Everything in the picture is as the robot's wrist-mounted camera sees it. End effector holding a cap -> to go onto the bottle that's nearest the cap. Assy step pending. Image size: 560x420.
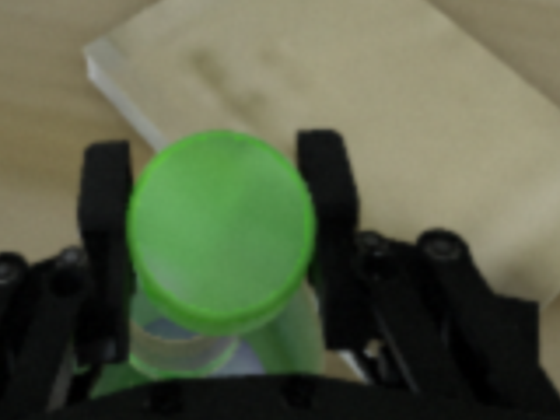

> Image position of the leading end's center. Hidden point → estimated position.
(219, 241)
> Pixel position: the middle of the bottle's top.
(176, 275)
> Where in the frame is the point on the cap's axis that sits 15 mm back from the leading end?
(218, 222)
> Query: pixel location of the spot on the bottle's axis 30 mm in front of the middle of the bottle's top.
(169, 214)
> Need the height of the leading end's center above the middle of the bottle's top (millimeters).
11.2 mm
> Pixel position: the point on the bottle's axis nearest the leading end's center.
(173, 255)
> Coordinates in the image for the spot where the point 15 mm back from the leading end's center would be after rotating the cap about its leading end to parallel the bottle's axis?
(218, 208)
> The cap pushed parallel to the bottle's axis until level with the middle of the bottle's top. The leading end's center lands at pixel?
(219, 262)
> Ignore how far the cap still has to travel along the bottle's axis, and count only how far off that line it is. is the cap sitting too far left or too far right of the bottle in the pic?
too far right
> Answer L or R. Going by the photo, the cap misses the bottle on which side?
R
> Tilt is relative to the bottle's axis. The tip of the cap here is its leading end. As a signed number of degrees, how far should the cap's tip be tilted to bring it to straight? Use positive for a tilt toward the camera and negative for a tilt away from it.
+8°
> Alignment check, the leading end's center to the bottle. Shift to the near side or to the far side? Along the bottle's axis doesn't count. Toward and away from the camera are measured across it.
Near side
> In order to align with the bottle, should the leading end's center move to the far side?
No
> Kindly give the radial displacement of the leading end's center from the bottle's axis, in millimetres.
8.0 mm
